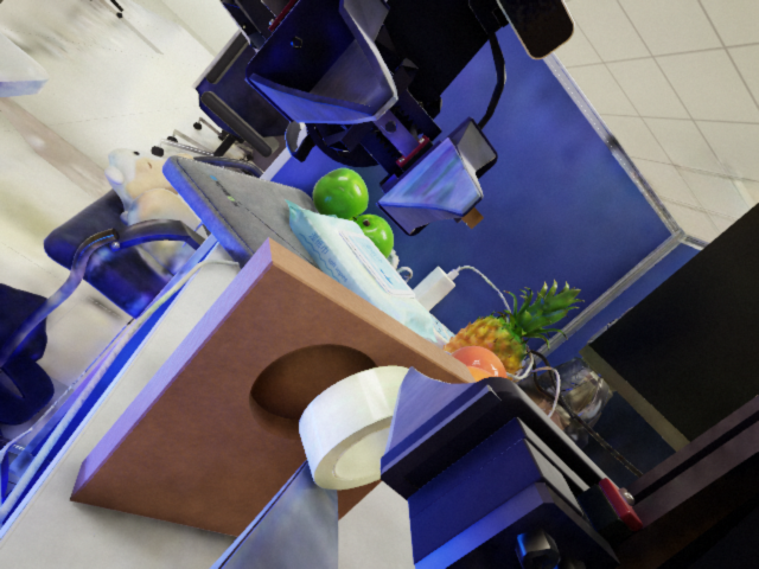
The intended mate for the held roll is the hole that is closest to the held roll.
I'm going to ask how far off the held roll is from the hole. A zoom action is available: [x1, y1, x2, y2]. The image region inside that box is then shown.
[180, 249, 500, 569]
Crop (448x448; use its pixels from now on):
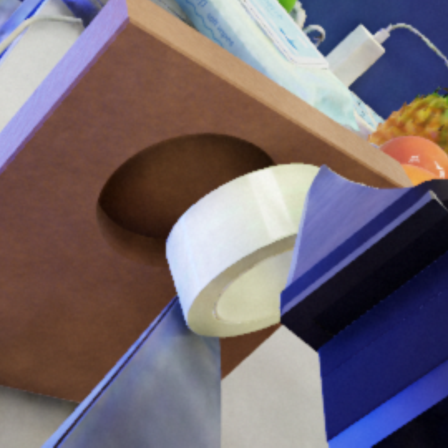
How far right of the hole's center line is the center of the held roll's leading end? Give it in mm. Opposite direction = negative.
14.1
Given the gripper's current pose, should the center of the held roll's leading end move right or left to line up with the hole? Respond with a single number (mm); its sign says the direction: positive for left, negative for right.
14.1
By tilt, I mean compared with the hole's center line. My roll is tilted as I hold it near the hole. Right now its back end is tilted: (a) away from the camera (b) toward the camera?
a
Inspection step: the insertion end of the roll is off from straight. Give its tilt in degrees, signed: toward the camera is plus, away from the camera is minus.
13°
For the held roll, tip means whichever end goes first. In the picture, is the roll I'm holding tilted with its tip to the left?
Yes
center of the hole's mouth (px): (192, 204)
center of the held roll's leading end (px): (253, 220)
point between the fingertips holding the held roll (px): (256, 234)
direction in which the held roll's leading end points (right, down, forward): [-0.39, -0.66, 0.64]
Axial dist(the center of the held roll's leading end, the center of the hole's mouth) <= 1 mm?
no
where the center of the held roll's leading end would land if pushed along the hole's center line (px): (243, 187)
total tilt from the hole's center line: 15°
